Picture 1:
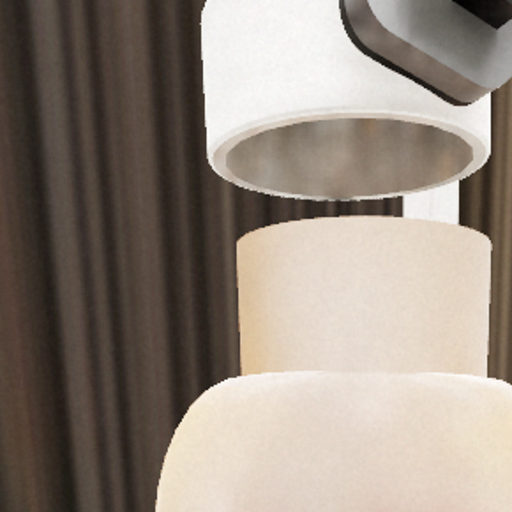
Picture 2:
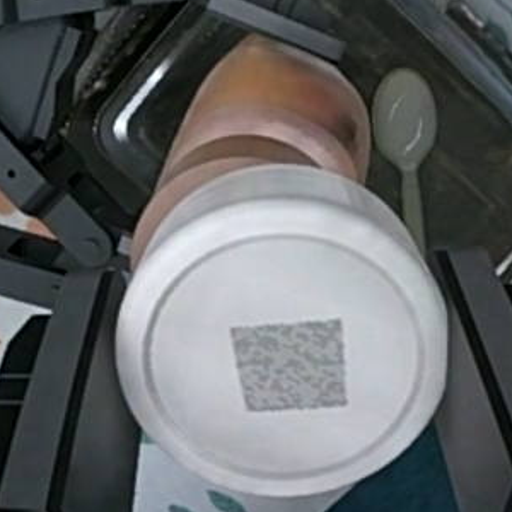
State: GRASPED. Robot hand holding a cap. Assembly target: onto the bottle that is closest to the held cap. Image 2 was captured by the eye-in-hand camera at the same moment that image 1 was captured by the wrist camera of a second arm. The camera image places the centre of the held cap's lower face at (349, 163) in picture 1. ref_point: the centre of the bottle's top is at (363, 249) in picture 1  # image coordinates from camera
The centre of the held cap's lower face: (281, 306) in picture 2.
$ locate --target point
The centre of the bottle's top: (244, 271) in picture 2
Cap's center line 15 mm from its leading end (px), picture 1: (346, 44)
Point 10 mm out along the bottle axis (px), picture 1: (362, 171)
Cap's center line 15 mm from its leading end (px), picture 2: (283, 357)
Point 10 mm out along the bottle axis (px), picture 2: (242, 297)
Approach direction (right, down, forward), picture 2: [-0.13, -0.35, 0.93]
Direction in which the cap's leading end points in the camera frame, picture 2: [-0.13, -0.33, 0.94]
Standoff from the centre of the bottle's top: 12.7 mm
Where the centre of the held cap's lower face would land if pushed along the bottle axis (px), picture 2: (280, 272)
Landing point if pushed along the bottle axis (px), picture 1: (350, 257)
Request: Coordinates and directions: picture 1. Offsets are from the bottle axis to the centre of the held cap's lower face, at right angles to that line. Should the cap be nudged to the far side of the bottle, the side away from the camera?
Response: No
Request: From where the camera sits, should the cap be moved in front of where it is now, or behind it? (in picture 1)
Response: in front
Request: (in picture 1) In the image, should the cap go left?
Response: No
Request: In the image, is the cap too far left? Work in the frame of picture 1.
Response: Yes
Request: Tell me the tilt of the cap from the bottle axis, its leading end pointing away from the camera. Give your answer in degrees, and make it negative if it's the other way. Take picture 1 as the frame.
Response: 1
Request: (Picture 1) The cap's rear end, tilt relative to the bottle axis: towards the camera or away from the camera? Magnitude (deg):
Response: Towards, 1 deg
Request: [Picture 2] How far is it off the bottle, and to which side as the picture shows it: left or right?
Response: 5.8 mm to the right
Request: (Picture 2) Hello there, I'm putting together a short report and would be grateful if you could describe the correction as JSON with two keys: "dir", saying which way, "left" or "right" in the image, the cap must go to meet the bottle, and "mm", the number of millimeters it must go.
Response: {"dir": "left", "mm": 5.8}
